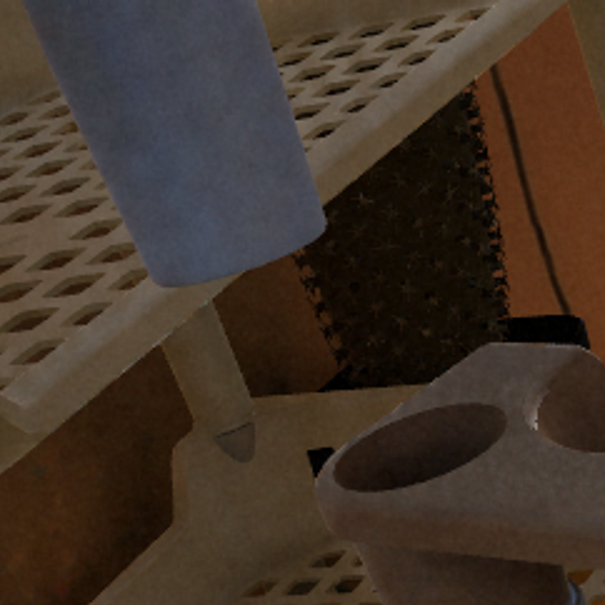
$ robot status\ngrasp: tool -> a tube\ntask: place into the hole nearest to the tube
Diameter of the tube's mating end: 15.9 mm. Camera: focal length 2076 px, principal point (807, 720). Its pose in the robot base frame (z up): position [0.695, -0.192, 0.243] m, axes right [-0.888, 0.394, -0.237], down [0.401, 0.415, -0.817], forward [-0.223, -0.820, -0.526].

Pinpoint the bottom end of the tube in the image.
(241, 254)

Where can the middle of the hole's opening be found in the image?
(420, 446)

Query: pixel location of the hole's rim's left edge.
(332, 478)

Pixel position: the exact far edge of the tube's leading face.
(237, 239)

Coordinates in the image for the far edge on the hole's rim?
(407, 416)

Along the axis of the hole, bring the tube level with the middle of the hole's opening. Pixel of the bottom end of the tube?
(333, 481)

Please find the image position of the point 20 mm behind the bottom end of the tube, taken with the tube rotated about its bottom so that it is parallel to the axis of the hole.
(144, 15)

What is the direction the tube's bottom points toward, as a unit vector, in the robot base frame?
[0.01, 0.09, -1.00]

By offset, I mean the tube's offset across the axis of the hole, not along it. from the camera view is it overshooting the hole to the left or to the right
to the left

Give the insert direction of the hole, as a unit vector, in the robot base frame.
[0.00, 0.00, -1.00]

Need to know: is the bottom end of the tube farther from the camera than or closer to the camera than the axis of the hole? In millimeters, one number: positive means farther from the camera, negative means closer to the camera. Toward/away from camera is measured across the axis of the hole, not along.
-0.6

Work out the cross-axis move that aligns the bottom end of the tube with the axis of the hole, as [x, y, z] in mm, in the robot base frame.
[-8.3, 0.2, 0.0]

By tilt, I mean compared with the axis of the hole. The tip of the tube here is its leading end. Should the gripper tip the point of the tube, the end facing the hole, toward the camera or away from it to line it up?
Away from it

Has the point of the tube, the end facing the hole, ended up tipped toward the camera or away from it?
Toward the camera
